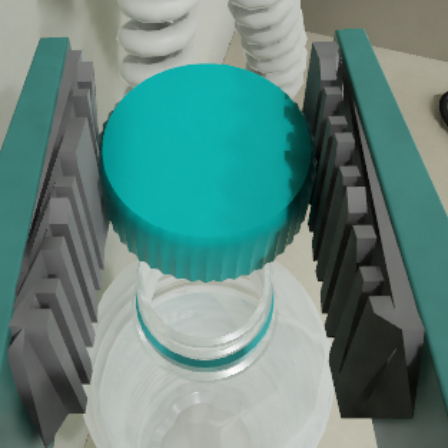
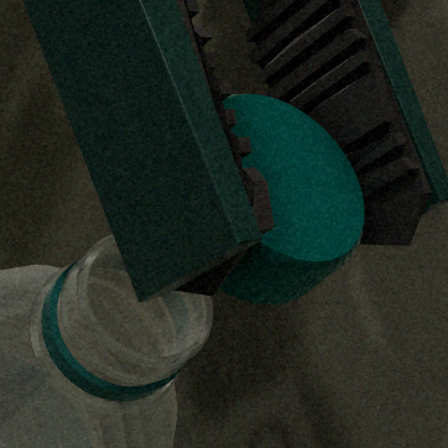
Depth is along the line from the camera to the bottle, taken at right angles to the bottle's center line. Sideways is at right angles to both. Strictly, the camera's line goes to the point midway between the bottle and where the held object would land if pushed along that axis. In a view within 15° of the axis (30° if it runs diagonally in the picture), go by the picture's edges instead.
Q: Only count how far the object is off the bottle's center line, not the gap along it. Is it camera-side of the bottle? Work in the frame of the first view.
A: No.
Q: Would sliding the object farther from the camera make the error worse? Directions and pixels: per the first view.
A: Yes
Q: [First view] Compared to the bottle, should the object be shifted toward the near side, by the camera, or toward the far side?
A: Toward the near side, 2 mm.
